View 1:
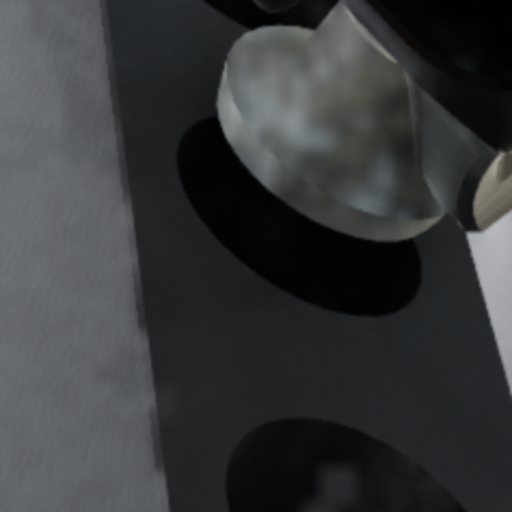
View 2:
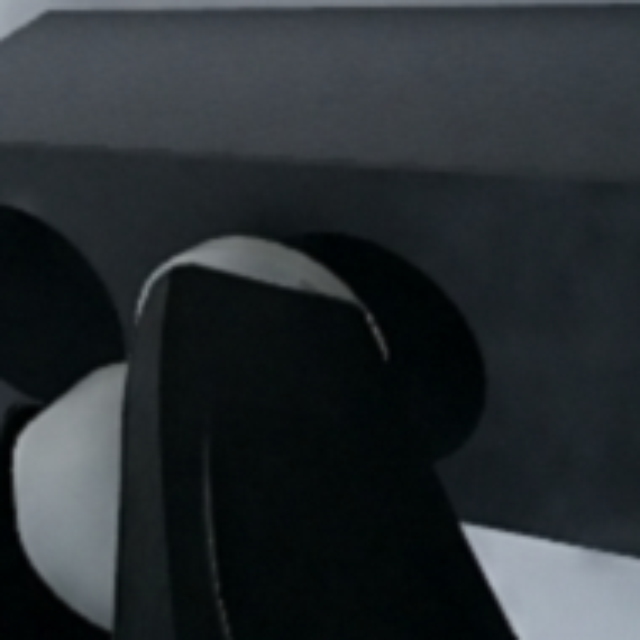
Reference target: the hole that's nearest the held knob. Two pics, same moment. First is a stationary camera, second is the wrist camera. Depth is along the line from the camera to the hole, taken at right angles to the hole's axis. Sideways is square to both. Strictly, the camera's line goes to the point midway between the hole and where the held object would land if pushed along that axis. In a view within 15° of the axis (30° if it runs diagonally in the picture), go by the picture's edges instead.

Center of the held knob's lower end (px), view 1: (330, 149)
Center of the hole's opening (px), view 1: (301, 213)
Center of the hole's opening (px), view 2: (355, 353)
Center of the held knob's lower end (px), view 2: (272, 343)
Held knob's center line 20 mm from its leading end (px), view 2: (177, 467)
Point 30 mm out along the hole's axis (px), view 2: (204, 538)
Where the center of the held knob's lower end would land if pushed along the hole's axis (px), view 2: (289, 325)
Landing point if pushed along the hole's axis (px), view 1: (312, 174)
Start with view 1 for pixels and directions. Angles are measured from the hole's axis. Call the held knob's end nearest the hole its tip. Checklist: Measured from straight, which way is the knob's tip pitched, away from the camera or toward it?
The tip is pitched 3.1° away from the camera.
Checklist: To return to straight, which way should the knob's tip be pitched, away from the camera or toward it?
The tip should be pitched 3.1° toward the camera.
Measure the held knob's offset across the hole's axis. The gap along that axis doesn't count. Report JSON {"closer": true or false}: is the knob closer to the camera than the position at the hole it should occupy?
{"closer": false}
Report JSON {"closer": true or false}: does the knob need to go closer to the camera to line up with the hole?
{"closer": true}
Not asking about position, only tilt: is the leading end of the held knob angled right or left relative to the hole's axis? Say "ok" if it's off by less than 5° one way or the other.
ok
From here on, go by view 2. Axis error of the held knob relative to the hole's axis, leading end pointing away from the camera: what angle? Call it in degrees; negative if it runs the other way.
-0.2
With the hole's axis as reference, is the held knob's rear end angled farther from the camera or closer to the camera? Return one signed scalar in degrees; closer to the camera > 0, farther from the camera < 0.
-0.2
